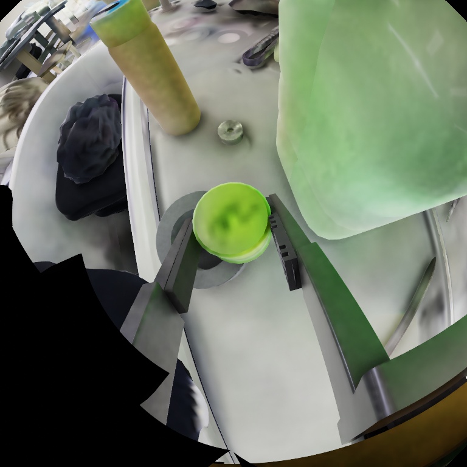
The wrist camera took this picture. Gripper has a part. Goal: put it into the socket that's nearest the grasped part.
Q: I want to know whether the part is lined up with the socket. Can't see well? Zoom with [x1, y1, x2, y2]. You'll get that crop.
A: [120, 120, 380, 380]
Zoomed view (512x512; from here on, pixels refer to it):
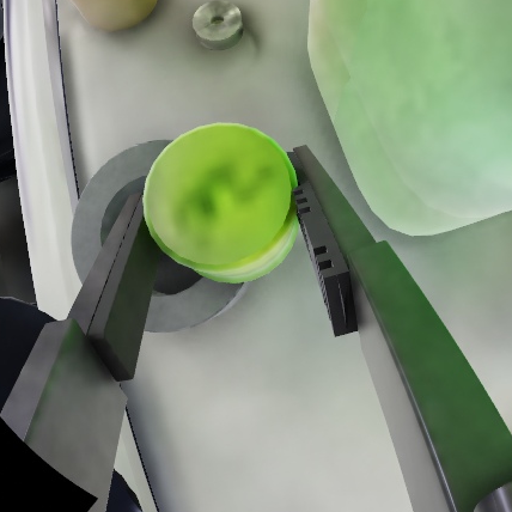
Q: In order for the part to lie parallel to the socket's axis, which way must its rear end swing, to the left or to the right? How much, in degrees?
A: 3 degrees right
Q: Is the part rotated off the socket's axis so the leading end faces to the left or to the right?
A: Right
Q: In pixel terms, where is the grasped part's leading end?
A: (233, 217)
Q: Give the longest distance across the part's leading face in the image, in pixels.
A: 129
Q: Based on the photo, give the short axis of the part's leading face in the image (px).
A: 125
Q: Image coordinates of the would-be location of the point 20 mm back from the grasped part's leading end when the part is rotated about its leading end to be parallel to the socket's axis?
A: (224, 205)
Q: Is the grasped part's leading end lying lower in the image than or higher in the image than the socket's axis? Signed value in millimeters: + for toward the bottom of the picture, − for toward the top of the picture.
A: -3.7
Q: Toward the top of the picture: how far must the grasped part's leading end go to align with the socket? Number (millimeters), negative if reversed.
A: -3.7
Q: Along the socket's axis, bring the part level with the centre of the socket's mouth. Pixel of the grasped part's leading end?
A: (235, 219)
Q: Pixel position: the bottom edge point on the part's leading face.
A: (233, 283)
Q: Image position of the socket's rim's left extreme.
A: (99, 234)
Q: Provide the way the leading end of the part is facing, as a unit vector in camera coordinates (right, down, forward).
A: [0.19, 0.19, 0.96]
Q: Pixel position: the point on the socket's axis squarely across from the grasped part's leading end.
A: (154, 232)
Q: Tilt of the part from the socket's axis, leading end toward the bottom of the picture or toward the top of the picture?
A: Down
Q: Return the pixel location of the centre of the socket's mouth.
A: (157, 233)
